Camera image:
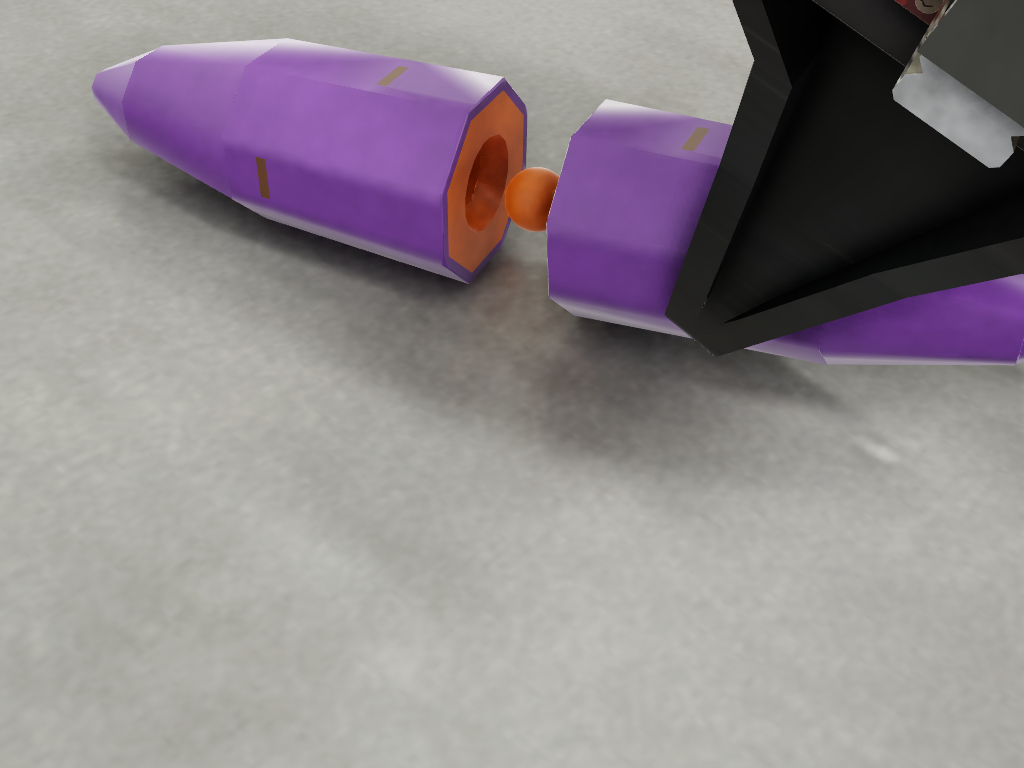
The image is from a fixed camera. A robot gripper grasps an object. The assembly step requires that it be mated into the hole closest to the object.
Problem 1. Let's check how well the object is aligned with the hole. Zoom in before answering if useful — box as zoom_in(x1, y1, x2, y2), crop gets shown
zoom_in(390, 0, 720, 330)
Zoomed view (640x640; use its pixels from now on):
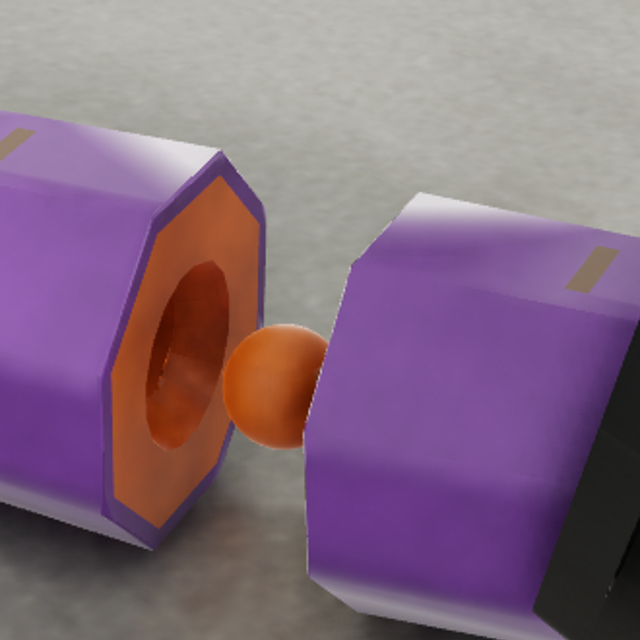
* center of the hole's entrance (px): [187, 355]
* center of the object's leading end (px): [228, 376]
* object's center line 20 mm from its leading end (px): [438, 418]
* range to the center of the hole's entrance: 21.6 cm
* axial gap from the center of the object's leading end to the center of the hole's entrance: 4.9 mm
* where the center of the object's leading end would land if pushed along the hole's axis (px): [179, 363]
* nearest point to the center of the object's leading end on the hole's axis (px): [236, 368]
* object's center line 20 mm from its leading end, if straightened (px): [438, 432]
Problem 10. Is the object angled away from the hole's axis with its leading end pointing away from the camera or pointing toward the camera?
away
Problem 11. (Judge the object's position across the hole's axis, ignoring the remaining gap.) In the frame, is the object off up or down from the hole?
down
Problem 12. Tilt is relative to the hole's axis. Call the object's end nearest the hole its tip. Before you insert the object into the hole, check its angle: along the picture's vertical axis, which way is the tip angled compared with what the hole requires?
Down
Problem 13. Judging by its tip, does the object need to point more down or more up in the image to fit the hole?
up
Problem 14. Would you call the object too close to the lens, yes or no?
Yes
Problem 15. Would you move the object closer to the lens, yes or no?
No
